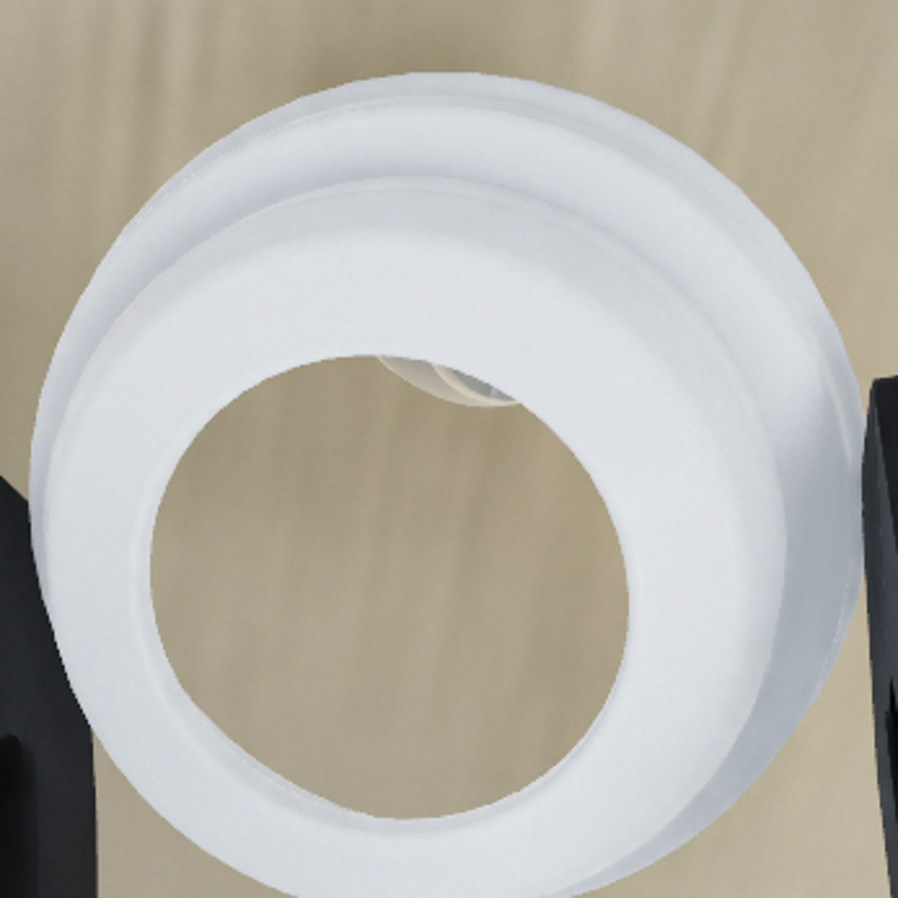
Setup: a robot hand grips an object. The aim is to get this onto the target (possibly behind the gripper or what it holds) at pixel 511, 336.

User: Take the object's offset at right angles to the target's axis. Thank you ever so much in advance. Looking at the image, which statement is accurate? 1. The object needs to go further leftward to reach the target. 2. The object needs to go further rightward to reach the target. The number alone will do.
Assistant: 2

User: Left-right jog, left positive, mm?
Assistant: -6 mm

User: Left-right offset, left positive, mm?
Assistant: 6 mm

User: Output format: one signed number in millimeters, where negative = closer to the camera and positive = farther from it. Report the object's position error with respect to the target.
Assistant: 6

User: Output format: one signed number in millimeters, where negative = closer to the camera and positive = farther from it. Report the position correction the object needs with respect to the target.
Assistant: -6

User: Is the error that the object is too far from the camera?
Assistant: Yes

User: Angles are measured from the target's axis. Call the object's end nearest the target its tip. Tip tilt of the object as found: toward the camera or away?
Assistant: As found, the tip is tilted 9.9° away from the camera.

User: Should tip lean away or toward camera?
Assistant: toward

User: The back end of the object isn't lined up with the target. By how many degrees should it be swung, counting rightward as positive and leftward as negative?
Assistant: +9.4°

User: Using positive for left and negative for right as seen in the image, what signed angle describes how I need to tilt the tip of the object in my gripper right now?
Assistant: 9.4°

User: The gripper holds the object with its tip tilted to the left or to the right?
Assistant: The tip is tilted to the right.
